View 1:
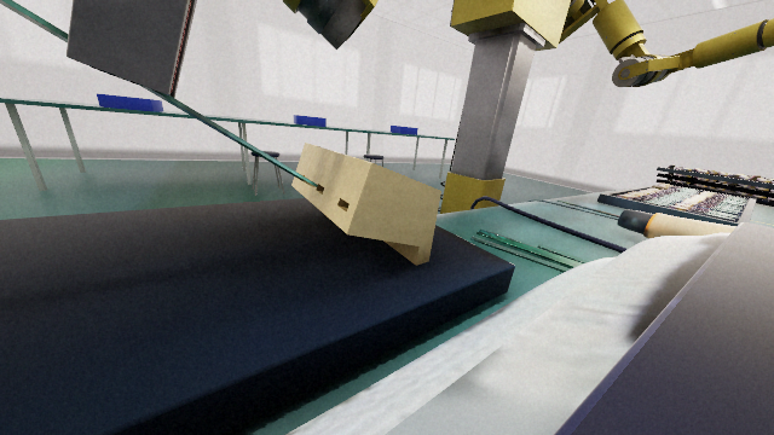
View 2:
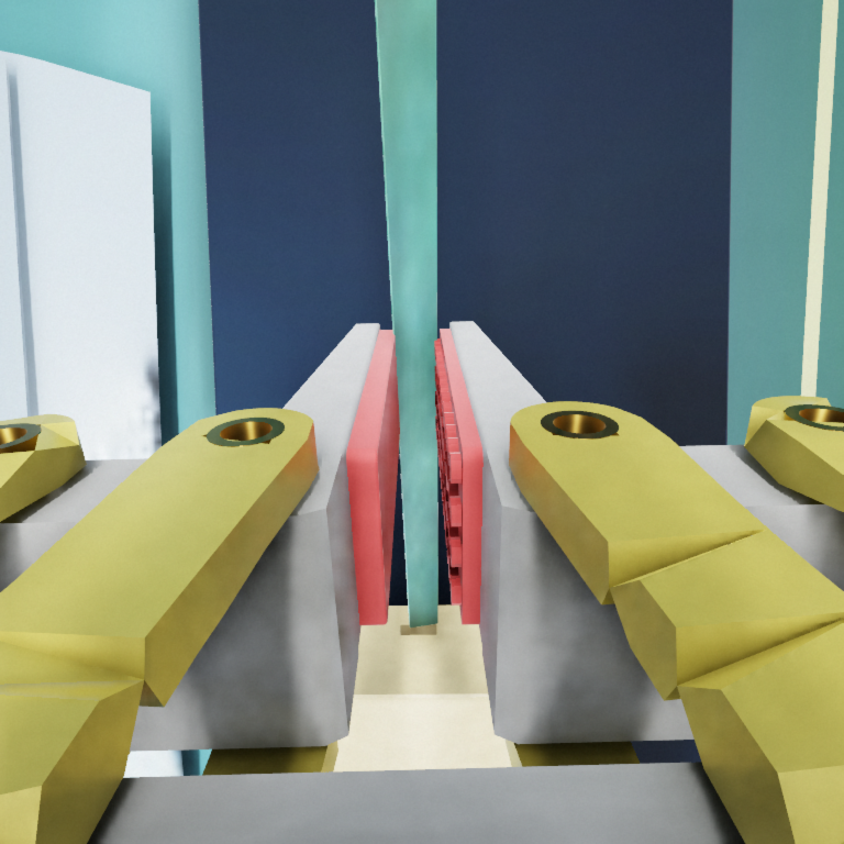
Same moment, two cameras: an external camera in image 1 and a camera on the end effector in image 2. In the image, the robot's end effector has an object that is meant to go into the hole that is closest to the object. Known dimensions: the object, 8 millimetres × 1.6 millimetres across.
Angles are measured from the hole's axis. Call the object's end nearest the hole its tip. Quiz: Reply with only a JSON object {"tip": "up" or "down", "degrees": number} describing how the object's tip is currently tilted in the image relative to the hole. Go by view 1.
{"tip": "down", "degrees": 14.6}
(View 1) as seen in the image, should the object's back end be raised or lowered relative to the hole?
it should be lowered.
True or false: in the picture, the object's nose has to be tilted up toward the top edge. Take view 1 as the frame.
True
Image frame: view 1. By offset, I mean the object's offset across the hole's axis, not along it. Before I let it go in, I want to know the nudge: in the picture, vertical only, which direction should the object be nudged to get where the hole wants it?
Down
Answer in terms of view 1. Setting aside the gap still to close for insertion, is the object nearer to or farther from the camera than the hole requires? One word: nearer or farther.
farther
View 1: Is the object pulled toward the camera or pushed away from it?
pushed
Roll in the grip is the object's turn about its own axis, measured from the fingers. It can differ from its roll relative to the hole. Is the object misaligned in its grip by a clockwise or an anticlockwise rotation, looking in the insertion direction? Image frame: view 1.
Anticlockwise
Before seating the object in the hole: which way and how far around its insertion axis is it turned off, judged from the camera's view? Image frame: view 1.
counterclockwise 9.8°
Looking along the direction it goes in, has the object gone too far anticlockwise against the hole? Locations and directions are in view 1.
Yes
